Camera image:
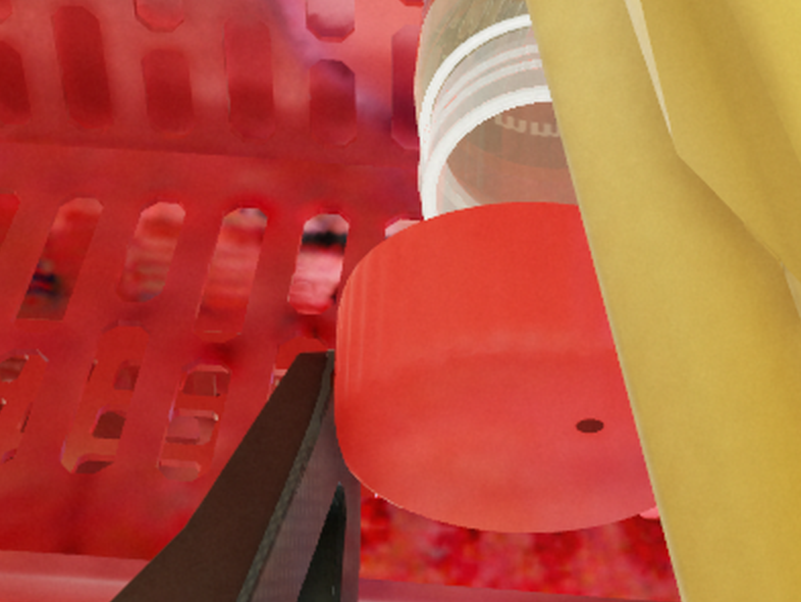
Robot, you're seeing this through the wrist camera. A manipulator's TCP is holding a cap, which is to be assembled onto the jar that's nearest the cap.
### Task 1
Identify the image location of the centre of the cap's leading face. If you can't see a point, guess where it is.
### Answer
(528, 319)

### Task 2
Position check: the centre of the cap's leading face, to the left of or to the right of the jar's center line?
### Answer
Left

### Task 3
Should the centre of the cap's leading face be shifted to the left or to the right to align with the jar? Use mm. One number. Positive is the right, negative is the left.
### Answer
3.5

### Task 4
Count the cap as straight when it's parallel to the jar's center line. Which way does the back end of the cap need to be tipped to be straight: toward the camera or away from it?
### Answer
The back end needs to be tipped toward the camera.

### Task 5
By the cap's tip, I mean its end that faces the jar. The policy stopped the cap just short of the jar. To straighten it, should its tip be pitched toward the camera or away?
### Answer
Its tip should be pitched away from the camera.

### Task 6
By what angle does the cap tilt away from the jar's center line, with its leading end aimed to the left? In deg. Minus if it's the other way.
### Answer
1

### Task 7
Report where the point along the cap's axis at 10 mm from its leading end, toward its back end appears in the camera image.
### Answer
(528, 395)

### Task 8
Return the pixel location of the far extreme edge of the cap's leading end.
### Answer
(528, 416)

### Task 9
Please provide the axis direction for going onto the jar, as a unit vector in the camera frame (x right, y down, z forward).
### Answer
[0.01, -0.61, 0.79]

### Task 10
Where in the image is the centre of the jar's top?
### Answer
(558, 206)

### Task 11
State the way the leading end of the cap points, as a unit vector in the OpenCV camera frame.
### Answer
[0.00, -0.79, 0.62]

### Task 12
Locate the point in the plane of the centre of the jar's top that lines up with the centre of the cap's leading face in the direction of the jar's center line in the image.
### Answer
(530, 204)

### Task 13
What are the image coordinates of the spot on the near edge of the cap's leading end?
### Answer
(528, 200)

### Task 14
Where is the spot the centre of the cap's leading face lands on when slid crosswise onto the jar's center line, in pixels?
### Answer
(559, 321)

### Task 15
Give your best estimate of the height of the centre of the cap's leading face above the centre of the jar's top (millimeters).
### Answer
21.7 mm
